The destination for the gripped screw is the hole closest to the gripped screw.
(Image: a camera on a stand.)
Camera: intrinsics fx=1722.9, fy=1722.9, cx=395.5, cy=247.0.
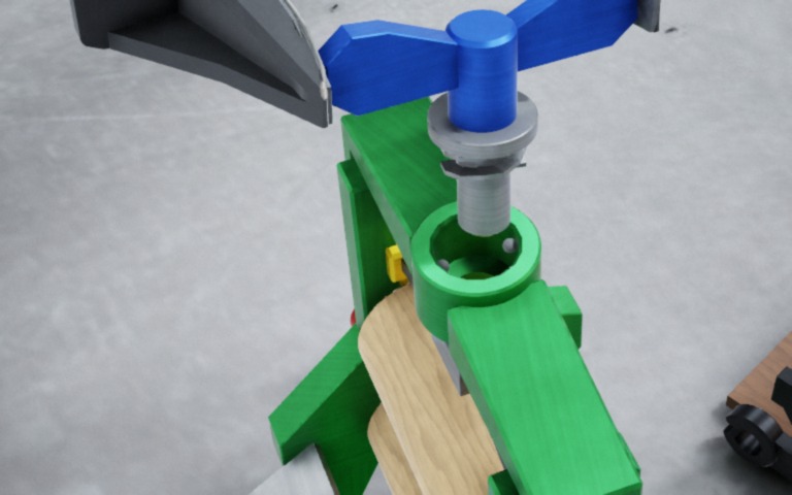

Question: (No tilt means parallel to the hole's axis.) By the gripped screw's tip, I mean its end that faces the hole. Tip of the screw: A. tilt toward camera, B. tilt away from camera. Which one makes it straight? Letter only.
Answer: B

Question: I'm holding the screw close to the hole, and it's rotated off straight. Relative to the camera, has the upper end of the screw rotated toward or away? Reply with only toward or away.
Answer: away

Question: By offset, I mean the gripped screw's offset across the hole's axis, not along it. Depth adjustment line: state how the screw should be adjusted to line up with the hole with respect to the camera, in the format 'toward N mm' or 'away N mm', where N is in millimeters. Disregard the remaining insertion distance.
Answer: toward 2 mm

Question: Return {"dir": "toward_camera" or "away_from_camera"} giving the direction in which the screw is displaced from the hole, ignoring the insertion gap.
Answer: {"dir": "away_from_camera"}

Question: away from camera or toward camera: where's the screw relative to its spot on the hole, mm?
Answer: away from camera, 2 mm

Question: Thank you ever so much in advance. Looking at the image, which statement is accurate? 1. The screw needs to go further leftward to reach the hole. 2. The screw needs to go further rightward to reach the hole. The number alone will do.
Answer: 1

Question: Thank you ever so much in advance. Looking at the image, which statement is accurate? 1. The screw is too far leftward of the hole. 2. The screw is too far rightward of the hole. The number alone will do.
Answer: 2
